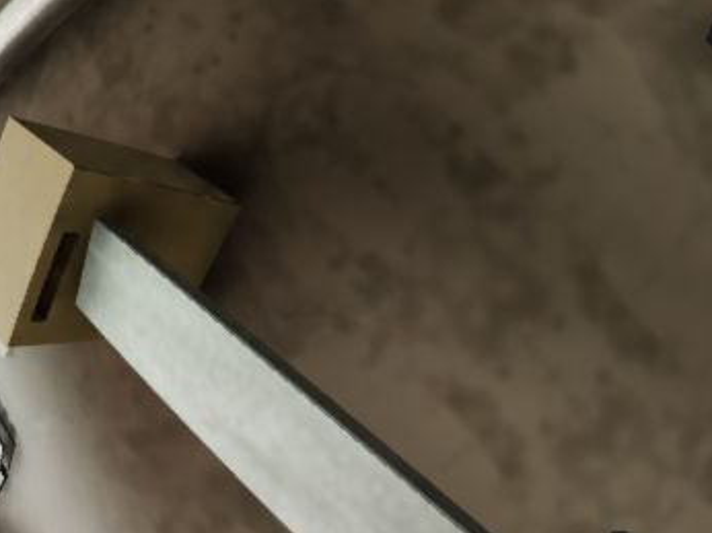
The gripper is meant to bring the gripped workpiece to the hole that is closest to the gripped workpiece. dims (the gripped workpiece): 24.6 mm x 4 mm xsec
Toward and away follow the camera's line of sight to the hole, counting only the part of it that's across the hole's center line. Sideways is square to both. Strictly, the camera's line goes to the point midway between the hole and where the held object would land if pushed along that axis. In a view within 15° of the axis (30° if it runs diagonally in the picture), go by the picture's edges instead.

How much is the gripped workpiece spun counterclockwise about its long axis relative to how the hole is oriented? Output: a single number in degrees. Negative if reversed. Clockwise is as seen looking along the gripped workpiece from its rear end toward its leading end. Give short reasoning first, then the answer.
Across its leading end, its midline runs from (80, 303) to (101, 214)
Matched to the hole, that would run from (74, 304) to (108, 215)
So it's rolled about 10° counterclockwise
Final answer: 10
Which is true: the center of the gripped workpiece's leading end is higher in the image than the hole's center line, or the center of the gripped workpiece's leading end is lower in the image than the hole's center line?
Higher
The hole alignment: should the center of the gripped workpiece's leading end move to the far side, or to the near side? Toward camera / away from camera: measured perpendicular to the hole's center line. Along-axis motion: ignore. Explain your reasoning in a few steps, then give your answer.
Leading end at (90, 261), hole at (53, 278)
Gap along the axis ≈ 1.2 mm
Pushed straight in, it lands at (87, 258)
Its miss has a component of 9.5 px to the far side
Scale that way ≈ 2.8 px/mm
Offset = 9.5 / 2.8 = 3.4 mm
Final answer: Near side
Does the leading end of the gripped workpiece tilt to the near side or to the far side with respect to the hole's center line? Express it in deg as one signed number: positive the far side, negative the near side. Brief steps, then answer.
If it were straight, the gripped workpiece would be seen about 48° from end-on
It's seen about 43° from end-on
Its rear end leans 48 - 43 = 5° to the near side, so its leading end points to the far side
Final answer: 5
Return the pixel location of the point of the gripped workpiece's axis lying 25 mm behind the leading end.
(148, 316)
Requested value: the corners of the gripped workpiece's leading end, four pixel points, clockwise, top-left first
(94, 215), (108, 214), (87, 302), (74, 304)
